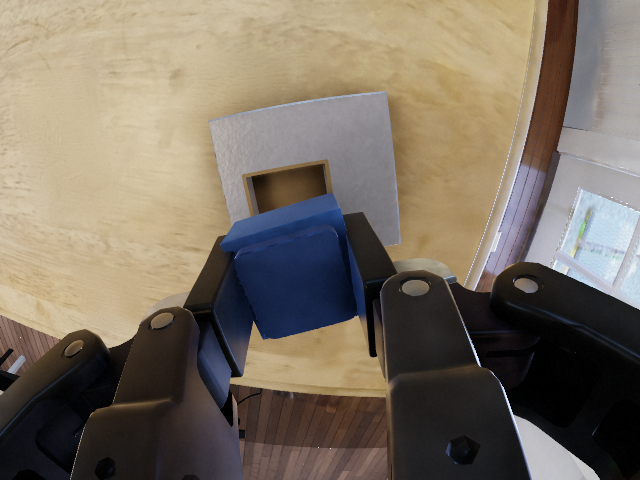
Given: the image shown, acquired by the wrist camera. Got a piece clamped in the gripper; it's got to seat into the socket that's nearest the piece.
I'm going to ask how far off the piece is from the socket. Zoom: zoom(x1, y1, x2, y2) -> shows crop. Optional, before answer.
zoom(180, 110, 390, 320)
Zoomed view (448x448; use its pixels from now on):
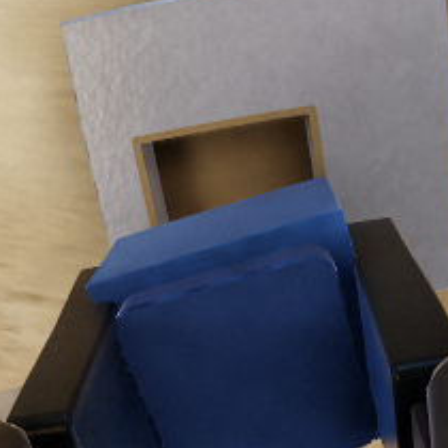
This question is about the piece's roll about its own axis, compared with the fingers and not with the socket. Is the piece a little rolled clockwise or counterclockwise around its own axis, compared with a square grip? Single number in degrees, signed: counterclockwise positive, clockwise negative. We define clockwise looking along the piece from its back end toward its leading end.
6.9
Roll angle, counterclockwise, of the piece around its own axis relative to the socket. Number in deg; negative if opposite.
7.2
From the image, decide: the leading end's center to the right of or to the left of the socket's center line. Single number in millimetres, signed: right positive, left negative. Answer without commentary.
2
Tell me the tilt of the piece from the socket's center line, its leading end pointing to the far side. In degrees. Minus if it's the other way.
1.0
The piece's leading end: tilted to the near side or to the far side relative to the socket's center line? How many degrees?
far side, 1.0°
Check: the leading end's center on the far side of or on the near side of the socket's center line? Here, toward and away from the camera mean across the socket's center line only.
far side
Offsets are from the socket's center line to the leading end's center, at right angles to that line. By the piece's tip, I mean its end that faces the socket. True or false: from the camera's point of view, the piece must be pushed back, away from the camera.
False
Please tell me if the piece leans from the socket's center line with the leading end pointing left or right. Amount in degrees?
right, 1.2°
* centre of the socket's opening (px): (238, 209)
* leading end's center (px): (251, 305)
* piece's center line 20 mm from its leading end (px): (250, 368)
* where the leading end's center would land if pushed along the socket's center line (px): (249, 229)
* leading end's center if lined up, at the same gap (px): (237, 279)
